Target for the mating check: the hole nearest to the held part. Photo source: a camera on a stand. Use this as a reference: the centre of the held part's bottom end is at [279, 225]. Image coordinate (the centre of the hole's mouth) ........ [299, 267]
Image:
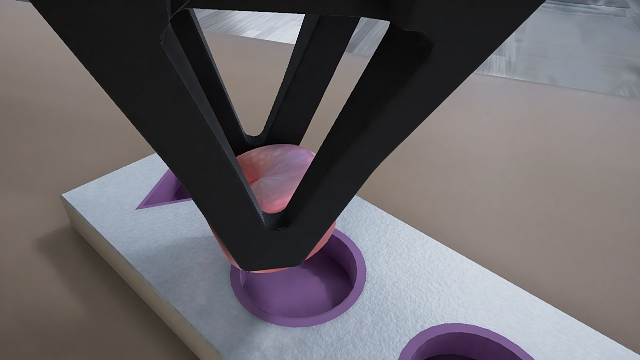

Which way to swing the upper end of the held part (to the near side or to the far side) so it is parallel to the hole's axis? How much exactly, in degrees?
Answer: near side, 1°
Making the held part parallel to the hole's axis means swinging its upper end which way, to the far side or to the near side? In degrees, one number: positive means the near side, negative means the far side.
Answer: 1
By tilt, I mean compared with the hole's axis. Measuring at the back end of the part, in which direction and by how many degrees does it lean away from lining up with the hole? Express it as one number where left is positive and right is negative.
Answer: +15°
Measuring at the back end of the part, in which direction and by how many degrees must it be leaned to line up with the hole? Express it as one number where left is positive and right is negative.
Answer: -15°
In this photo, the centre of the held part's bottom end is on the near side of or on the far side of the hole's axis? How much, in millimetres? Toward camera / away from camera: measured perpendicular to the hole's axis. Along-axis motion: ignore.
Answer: far side, 4 mm
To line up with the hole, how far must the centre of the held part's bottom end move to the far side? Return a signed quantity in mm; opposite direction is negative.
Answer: -4
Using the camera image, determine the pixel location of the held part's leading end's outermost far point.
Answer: [280, 189]
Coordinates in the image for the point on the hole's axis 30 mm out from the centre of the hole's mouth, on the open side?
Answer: [301, 184]
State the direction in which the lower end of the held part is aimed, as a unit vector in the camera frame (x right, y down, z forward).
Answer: [0.22, 0.77, 0.59]
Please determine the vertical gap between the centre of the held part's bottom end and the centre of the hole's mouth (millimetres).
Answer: 12 mm
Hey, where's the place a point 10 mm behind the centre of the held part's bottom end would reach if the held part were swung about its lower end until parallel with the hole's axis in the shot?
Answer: [278, 198]
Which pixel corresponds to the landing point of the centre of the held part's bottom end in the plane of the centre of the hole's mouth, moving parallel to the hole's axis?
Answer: [279, 255]
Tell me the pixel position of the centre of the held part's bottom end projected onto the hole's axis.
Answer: [300, 237]
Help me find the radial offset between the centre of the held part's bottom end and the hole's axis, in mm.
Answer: 7 mm
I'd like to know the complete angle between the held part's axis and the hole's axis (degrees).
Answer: 15°
